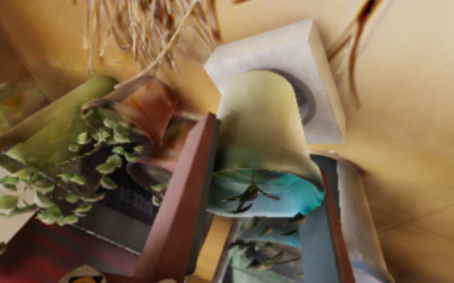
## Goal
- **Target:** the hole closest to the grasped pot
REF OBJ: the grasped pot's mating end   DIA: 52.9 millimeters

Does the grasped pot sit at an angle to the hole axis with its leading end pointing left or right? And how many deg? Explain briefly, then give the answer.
Leading end at [258, 95]
50 mm back along its center line: [256, 158]
If it were straight, that would be at [234, 153]
The difference has a component of 22.7 px right
At about 1.77 px/mm, that's 22.7 / 1.77 = 12.8 mm
Its back end leans asin(12.8 / 50) = 15° that way, so its leading end points left
Answer: 15° left
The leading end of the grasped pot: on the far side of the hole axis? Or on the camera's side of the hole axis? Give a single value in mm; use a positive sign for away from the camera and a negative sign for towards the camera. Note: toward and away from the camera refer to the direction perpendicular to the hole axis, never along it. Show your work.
Leading end at [258, 95], hole at [271, 102]
Gap along the axis ≈ 12.6 mm
Pushed straight in, it lands at [263, 84]
Its miss has a component of 14.6 px towards the camera
Scale that way ≈ 0.91 px/mm
Offset = 14.6 / 0.91 = 16.0 mm
Answer: -16.0
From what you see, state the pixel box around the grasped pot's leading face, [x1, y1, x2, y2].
[225, 68, 293, 116]
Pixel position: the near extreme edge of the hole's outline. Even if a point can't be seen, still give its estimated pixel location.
[282, 77]
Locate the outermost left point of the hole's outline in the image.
[238, 90]
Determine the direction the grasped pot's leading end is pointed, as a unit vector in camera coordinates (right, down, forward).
[0.04, -0.71, 0.70]
